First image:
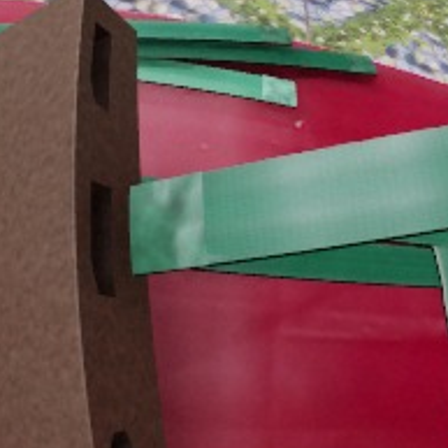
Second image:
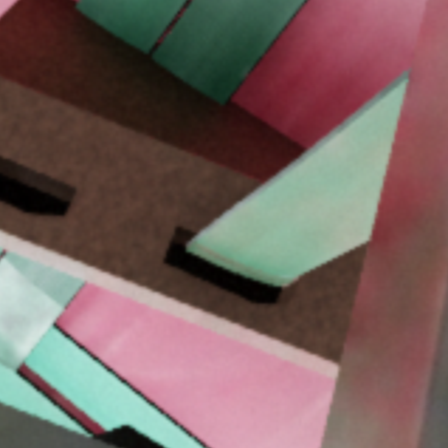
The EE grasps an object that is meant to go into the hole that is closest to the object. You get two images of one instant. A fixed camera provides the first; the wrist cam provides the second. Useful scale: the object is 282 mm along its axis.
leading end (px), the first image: (131, 230)
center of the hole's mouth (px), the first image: (101, 238)
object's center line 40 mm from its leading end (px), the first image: (370, 188)
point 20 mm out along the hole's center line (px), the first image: (201, 215)
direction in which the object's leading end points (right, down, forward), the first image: [-0.94, 0.16, 0.30]
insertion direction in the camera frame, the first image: [-0.93, 0.21, 0.32]
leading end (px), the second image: (233, 267)
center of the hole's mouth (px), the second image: (231, 270)
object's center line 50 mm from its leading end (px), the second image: (281, 237)
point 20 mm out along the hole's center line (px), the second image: (241, 262)
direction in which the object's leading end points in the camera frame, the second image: [-0.26, 0.22, 0.94]
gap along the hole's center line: 6.6 mm
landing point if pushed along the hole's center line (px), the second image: (230, 269)
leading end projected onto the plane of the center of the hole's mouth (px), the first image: (102, 237)
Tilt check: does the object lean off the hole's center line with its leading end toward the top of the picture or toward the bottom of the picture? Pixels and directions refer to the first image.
up
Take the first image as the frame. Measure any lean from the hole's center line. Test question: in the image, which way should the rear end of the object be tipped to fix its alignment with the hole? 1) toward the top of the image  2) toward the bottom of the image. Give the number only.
1
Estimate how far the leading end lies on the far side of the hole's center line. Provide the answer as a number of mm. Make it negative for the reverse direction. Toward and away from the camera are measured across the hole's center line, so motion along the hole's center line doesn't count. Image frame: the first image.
0.1
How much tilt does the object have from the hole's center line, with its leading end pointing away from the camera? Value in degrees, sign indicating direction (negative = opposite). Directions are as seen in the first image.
-1
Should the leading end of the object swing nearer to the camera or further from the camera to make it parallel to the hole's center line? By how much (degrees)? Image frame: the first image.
further, 1 degree
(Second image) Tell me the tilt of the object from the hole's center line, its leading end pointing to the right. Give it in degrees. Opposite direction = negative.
-3
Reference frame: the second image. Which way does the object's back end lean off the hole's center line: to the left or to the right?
right
